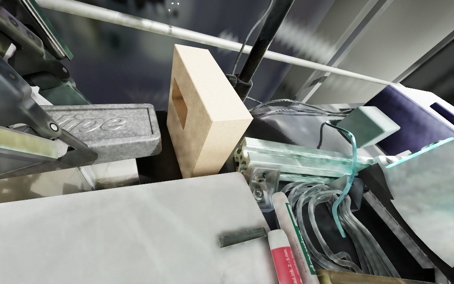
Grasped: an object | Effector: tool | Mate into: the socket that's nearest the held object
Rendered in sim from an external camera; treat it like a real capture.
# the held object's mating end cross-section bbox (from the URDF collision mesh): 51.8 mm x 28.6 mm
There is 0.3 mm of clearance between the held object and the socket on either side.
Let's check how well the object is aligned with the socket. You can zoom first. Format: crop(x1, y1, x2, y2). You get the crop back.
crop(40, 40, 240, 240)
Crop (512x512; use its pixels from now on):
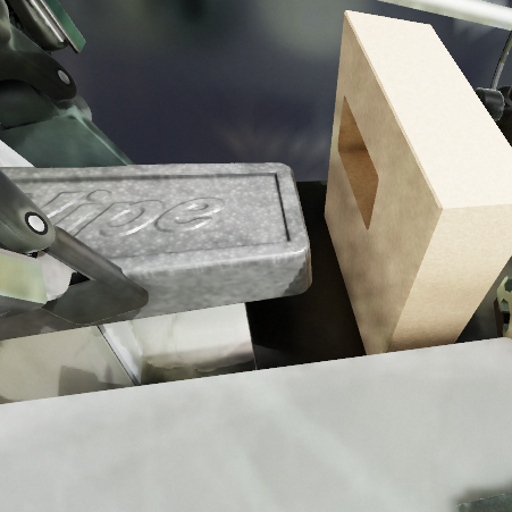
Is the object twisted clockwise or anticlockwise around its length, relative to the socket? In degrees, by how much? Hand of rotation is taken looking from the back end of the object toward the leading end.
0 degrees
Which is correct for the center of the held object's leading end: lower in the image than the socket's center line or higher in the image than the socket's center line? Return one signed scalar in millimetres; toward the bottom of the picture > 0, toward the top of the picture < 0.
+25.5
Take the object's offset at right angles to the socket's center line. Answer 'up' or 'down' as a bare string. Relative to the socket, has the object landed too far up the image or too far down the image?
down
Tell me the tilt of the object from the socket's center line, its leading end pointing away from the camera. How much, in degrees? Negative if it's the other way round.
-2
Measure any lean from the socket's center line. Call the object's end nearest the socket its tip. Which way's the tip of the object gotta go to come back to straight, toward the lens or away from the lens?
Away
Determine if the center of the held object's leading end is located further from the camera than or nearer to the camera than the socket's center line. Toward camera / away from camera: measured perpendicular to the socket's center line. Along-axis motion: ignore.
Further
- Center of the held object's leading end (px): (304, 226)
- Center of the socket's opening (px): (355, 162)
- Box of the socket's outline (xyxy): [337, 92, 379, 233]
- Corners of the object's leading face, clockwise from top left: (294, 164), (314, 248), (313, 289), (295, 209)
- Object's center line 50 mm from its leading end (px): (157, 238)
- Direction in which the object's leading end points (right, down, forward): [0.87, -0.13, 0.47]
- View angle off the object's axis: 84 degrees
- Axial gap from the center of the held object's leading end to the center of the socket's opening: 20.7 mm
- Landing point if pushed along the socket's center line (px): (353, 222)
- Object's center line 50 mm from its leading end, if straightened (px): (156, 238)
